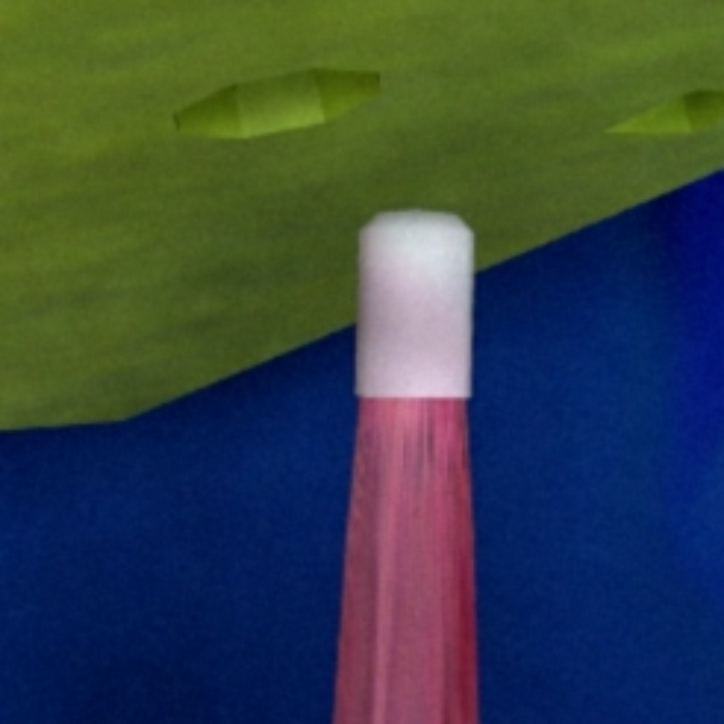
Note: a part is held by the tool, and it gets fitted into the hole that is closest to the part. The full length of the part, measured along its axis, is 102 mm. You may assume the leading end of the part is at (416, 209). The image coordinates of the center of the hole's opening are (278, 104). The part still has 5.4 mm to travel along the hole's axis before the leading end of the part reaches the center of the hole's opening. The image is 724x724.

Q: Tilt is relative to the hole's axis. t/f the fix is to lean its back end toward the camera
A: true

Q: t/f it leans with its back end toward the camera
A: false

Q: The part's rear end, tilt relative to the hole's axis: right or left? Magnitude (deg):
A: 12.9 deg left

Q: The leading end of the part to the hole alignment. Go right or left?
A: Left

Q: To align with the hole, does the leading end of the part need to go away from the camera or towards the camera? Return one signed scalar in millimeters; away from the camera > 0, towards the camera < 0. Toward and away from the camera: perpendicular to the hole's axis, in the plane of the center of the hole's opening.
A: -2.2

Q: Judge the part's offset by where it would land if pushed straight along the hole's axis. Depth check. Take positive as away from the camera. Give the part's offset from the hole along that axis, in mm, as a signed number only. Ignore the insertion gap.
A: +2.2
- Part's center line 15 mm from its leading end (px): (409, 546)
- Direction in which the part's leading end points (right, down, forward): [0.02, -1.00, 0.01]
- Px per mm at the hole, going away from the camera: 6.0
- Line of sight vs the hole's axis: 74.8 deg
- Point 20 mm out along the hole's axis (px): (367, 550)
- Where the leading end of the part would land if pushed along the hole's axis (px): (392, 94)
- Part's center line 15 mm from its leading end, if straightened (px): (486, 540)
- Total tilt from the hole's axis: 16.1 deg
